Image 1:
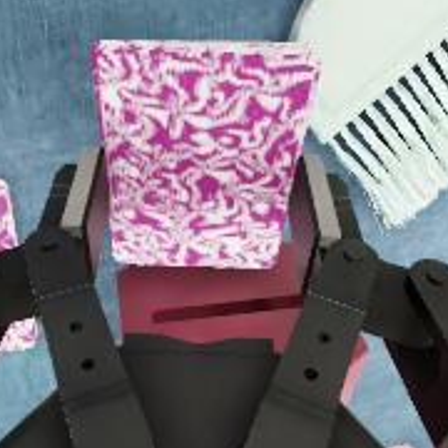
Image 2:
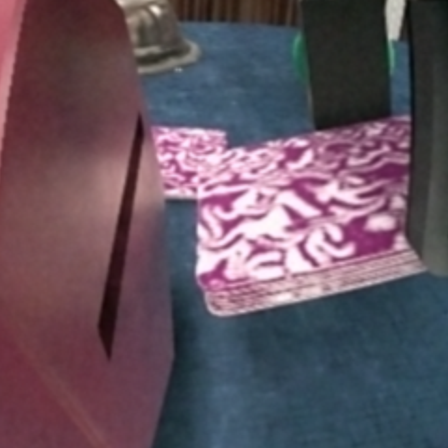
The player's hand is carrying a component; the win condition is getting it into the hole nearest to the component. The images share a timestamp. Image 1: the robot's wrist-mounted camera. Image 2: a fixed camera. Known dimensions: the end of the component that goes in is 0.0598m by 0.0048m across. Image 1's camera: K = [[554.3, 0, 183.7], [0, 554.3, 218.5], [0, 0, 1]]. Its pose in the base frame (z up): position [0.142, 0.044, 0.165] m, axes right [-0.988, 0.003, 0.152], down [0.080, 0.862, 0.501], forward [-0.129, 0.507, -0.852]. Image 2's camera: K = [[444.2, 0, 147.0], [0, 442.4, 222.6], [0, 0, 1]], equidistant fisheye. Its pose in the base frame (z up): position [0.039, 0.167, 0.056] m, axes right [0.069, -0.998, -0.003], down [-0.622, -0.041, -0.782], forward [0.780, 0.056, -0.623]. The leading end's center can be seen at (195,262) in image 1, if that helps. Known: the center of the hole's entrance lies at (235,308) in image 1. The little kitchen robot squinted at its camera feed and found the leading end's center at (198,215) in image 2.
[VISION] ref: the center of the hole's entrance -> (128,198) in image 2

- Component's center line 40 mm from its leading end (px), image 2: (381,177)
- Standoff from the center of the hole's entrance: 10 mm
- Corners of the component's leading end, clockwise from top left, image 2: (195,158), (199,174), (201,313), (195,291)

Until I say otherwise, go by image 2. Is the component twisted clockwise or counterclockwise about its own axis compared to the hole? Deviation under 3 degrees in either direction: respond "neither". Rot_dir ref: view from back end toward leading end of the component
Clockwise
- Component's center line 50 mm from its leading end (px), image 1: (200,159)
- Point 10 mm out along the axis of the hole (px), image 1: (237,290)
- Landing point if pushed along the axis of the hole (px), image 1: (194,280)

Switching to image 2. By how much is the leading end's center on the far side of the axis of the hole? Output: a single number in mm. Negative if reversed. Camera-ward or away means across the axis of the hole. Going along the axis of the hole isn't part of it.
19
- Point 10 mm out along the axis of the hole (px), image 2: (186,191)

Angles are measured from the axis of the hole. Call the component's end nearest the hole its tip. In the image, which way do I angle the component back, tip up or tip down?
Tip up
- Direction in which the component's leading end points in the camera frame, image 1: [-0.02, 0.68, 0.74]
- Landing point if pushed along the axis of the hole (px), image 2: (150,221)

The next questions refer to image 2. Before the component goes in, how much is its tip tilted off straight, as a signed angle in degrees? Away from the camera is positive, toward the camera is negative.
+2°

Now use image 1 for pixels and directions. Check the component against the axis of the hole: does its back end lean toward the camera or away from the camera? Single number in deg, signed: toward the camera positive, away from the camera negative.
5
